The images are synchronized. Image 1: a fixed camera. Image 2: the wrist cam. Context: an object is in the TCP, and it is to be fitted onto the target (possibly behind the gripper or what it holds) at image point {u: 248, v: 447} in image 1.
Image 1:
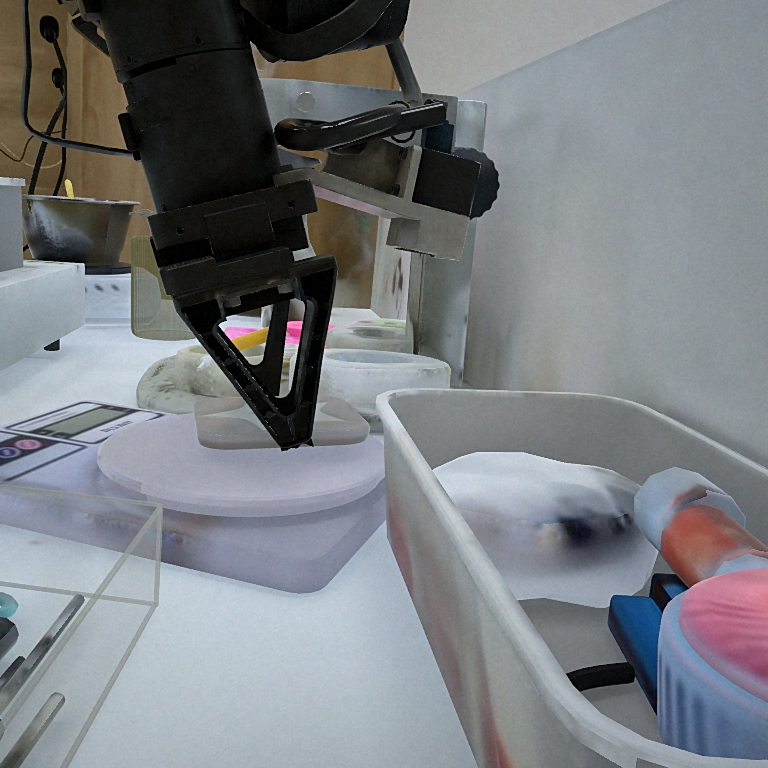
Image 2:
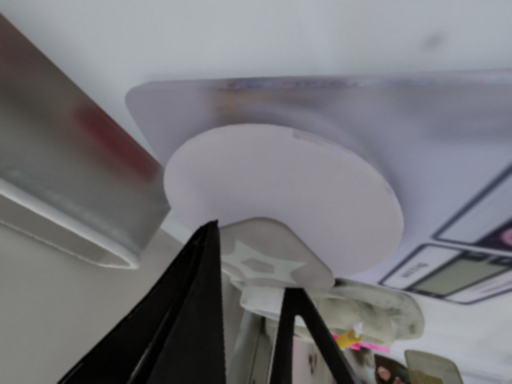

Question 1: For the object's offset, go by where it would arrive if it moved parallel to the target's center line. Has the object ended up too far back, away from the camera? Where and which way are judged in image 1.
Yes
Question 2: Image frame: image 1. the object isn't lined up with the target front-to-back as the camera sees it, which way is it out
back, away from the camera
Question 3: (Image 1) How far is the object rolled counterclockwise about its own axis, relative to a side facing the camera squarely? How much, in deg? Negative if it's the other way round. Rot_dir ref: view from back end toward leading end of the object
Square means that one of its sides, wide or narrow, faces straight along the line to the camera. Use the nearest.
+8
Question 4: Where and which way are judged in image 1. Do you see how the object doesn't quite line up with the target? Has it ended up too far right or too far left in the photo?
It's ended up too far right.
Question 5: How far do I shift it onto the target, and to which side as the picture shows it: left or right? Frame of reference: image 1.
13 mm to the left
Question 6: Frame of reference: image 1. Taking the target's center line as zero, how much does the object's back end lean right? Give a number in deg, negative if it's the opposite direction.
-2
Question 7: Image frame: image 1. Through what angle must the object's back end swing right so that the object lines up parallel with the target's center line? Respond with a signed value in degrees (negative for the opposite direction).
+2
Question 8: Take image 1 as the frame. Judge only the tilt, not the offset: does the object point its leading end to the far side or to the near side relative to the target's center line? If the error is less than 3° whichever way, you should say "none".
none
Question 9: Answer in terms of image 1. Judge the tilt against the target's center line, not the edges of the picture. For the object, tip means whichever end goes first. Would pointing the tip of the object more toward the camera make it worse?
Yes
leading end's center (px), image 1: (277, 426)
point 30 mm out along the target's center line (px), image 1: (250, 380)
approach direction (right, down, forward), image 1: [-0.07, 0.97, 0.22]
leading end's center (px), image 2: (260, 256)
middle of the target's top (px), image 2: (264, 233)
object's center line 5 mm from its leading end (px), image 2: (258, 264)
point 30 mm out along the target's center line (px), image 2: (248, 289)
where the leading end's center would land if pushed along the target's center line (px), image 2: (262, 250)
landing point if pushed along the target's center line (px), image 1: (277, 435)
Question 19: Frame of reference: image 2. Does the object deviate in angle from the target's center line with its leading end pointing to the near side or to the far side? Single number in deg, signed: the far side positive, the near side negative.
0
